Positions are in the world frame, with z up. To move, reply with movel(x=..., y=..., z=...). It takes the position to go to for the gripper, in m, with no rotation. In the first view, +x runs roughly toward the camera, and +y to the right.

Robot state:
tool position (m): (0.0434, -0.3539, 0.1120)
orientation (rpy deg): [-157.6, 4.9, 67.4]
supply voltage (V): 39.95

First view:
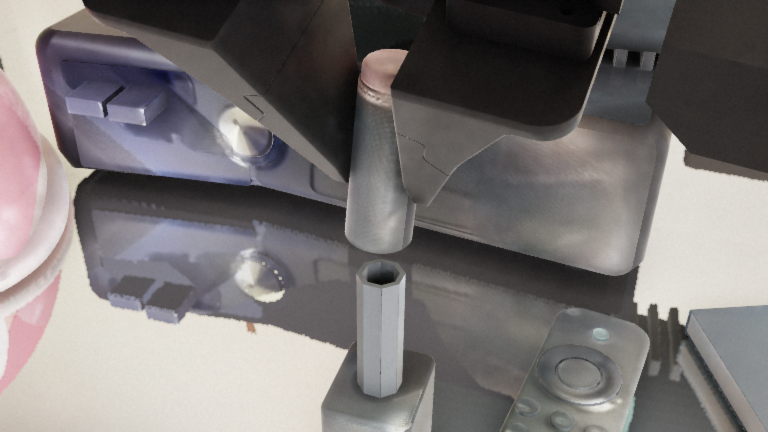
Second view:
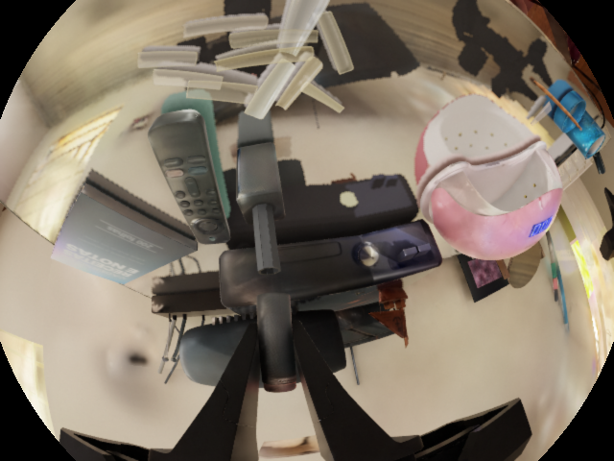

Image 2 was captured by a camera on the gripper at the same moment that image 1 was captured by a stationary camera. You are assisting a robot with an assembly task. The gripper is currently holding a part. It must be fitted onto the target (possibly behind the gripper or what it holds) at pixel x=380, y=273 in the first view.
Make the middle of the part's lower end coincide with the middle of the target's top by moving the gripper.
movel(x=0.0417, y=-0.3532, z=0.0977)
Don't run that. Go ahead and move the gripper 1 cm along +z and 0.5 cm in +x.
movel(x=0.0484, y=-0.3539, z=0.1220)
